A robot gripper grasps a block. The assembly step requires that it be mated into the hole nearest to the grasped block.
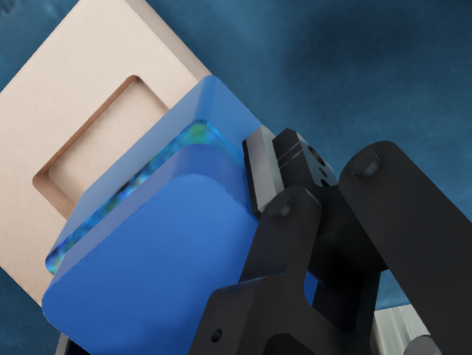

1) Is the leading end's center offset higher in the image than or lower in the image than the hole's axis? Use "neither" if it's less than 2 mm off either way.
higher
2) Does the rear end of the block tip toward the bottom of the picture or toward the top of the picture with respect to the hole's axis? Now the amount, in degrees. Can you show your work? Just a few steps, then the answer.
Leading end at (208, 202)
50 mm back along its center line: (197, 290)
If it were straight, that would be at (177, 255)
The difference has a component of 35.0 px toward the bottom of the picture
At about 3.53 px/mm, that's 35.0 / 3.53 = 9.9 mm
Its rear end leans asin(9.9 / 50) = 11° that way, so its leading end points toward the top of the picture
So: 11° down
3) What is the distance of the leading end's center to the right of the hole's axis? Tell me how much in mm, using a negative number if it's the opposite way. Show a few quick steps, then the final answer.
Leading end at (208, 202), hole at (135, 188)
Gap along the axis ≈ 28.5 mm
Pushed straight in, it lands at (220, 182)
Its miss has a component of 84.8 px right
Scale that way ≈ 2.46 px/mm
Offset = 84.8 / 2.46 = 34.5 mm
So: +34.5
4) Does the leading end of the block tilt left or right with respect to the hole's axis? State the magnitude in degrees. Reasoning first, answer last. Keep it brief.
Leading end at (208, 202)
50 mm back along its center line: (197, 290)
If it were straight, that would be at (177, 255)
The difference has a component of 18.3 px right
At about 3.76 px/mm, that's 18.3 / 3.76 = 4.9 mm
Its rear end leans asin(4.9 / 50) = 6° that way, so its leading end points left
So: 6° left
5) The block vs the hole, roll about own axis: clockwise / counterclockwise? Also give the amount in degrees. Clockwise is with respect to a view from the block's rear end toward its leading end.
1° clockwise
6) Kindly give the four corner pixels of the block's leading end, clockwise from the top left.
(78, 197), (210, 69), (343, 208), (207, 308)
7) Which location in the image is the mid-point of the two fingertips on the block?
(185, 232)
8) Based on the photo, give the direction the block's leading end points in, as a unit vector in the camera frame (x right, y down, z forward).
[0.08, -0.48, 0.88]
